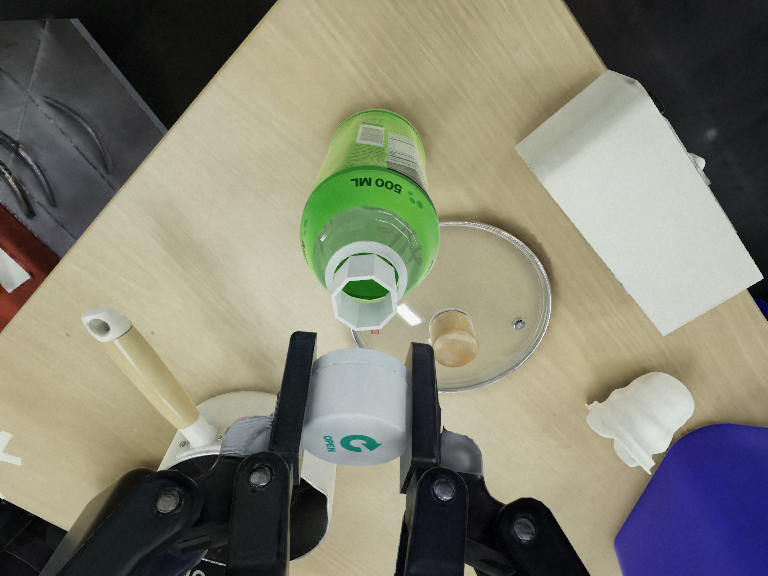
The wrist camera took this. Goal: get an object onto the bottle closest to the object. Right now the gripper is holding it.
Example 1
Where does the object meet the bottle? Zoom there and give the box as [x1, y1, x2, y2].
[240, 220, 510, 490]
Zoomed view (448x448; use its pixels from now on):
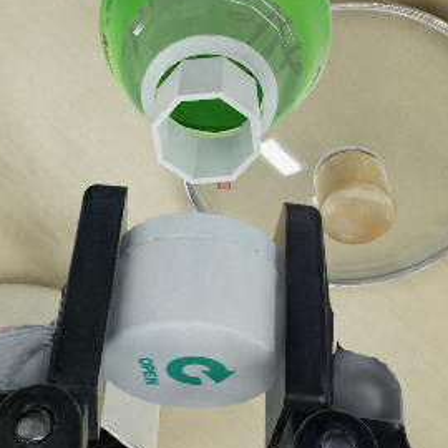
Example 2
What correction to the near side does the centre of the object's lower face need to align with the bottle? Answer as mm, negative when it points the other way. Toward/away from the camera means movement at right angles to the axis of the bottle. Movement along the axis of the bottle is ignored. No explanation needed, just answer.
0.7
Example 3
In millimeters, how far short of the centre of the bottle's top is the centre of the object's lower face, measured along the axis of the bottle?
39.1 mm
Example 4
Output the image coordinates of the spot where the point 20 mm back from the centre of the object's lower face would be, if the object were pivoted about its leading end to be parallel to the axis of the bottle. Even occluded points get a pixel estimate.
(191, 346)
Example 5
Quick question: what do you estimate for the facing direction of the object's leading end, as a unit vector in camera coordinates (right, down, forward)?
[0.04, -0.72, 0.69]
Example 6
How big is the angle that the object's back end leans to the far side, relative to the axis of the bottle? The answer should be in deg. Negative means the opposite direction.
16.5
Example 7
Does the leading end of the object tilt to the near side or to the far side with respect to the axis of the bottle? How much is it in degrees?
near side, 16.5 deg
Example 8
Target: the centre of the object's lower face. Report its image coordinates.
(198, 261)
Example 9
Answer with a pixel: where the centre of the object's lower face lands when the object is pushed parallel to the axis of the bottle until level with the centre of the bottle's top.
(208, 143)
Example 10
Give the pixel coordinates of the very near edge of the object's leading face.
(203, 210)
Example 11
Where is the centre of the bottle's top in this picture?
(206, 140)
